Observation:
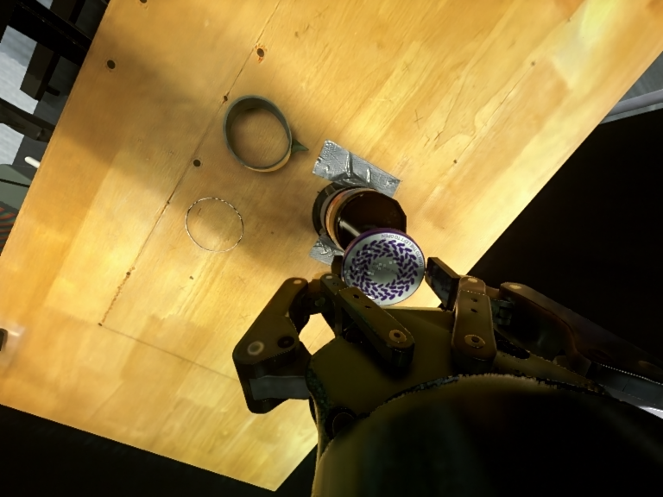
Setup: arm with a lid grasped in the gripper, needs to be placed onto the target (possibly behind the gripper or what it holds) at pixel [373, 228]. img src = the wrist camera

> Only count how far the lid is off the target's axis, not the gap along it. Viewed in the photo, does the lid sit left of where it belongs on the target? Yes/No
No
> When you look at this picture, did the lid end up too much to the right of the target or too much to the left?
right
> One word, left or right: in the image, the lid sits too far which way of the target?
right
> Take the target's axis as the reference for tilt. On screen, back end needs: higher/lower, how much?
Higher, 4°
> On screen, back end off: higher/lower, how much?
Lower, 4°
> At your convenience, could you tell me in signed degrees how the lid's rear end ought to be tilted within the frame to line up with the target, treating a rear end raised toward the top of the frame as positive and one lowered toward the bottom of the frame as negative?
+4°
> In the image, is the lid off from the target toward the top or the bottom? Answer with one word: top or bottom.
bottom
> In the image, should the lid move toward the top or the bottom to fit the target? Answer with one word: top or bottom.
top
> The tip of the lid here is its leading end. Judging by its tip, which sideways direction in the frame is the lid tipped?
Right
